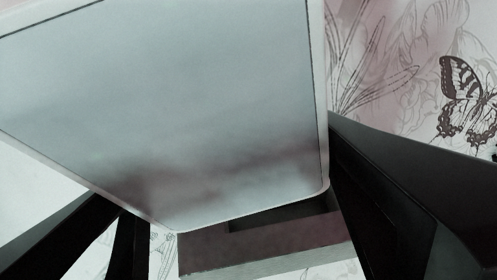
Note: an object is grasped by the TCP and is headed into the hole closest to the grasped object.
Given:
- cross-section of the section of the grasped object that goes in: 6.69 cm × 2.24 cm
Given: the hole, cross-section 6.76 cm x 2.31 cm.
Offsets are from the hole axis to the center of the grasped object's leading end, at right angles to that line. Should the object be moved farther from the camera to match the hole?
Yes

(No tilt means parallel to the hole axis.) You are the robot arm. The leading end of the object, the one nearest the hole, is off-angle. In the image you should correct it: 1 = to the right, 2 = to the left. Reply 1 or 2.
2

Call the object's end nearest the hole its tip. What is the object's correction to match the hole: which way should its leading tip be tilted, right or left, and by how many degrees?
Left, 10.0 degrees

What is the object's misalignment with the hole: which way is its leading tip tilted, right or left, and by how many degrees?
Right, 10.0 degrees

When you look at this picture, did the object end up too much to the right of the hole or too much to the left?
left

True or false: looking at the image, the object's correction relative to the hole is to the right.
True

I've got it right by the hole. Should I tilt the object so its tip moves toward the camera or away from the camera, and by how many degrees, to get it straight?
Tip toward the camera, 5.1°

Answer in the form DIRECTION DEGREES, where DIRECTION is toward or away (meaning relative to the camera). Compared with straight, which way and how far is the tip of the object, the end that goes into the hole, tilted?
away 5.1
